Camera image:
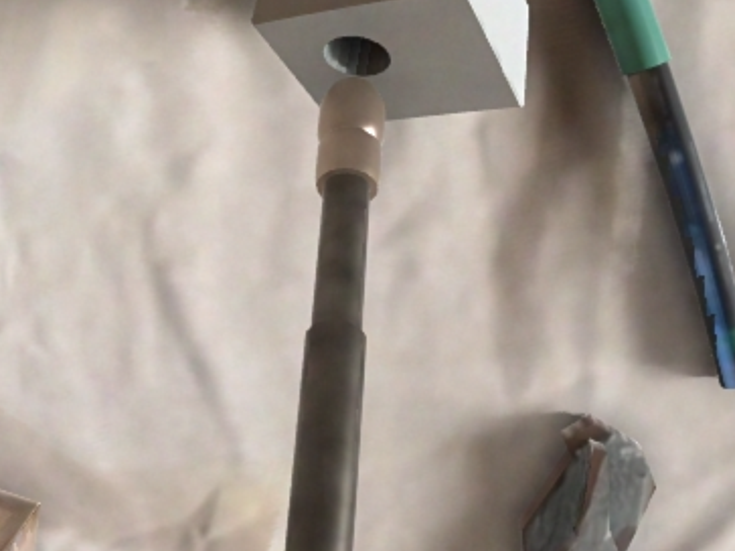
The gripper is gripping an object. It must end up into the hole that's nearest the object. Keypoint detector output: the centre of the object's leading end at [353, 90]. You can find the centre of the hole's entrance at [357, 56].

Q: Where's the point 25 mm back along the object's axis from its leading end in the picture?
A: [347, 185]
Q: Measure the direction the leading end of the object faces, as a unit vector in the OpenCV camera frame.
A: [0.08, -0.84, 0.53]
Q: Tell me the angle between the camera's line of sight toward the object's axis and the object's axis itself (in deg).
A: 45
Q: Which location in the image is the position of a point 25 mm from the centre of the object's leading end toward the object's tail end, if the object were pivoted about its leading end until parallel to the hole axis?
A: [335, 197]
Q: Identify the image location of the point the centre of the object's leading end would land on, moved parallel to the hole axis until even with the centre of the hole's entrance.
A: [358, 65]
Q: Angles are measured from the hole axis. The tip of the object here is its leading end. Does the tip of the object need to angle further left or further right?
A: Further right
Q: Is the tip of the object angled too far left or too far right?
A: Too far left
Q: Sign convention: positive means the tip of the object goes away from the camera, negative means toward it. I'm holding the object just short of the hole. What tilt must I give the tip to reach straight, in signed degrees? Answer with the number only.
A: -11
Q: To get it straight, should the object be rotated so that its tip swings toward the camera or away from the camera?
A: Toward the camera
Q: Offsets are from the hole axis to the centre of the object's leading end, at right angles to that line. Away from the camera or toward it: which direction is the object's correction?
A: Toward the camera.
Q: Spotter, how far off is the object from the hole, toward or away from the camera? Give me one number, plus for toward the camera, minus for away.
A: -3 mm
